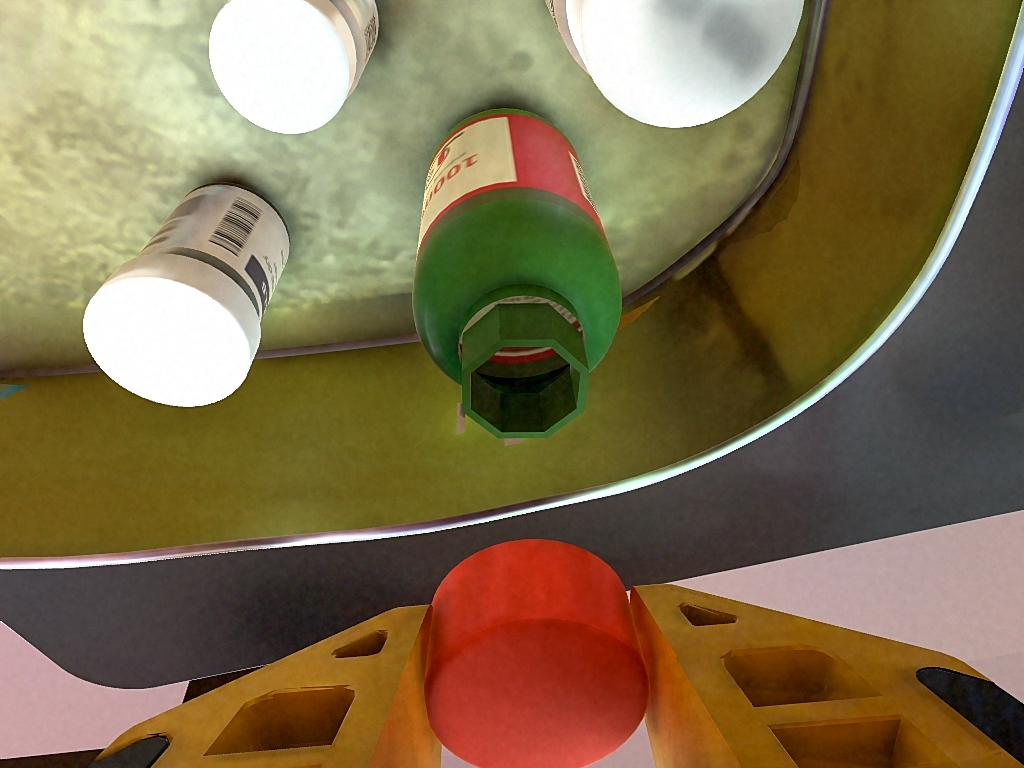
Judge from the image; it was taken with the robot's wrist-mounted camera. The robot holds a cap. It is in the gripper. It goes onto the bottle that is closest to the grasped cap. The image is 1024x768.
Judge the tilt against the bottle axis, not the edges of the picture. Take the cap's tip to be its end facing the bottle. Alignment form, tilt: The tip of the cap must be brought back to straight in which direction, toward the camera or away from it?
The tip must be brought back 11° toward the camera.
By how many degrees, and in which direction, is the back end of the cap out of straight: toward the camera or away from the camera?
11°, toward the camera
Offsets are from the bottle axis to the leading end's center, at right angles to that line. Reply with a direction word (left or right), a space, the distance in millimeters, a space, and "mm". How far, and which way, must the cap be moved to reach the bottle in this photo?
right 2 mm
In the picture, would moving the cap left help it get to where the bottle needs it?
No
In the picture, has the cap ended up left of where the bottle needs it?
Yes
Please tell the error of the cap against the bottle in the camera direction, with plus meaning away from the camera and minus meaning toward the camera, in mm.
+12 mm
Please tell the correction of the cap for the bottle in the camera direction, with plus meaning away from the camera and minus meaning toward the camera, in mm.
-12 mm
